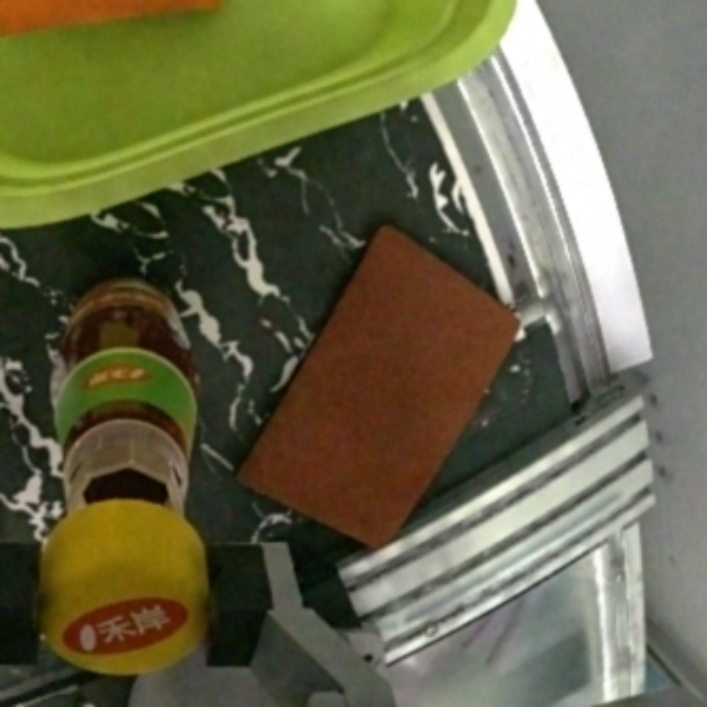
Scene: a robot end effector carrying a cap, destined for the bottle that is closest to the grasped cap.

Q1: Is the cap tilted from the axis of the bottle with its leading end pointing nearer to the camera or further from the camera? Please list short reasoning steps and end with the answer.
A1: If it were straight, the cap would be seen about 32° from end-on
It's seen about 43° from end-on
Its back end leans 43 - 32 = 11° further from the camera, so its leading end points nearer to the camera
=> nearer
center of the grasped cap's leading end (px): [123, 561]
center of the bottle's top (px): [124, 513]
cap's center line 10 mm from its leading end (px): [123, 599]
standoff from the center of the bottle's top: 19.7 mm
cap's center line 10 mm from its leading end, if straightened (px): [123, 591]
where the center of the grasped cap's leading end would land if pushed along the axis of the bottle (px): [123, 513]
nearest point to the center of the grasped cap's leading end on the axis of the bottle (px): [124, 561]
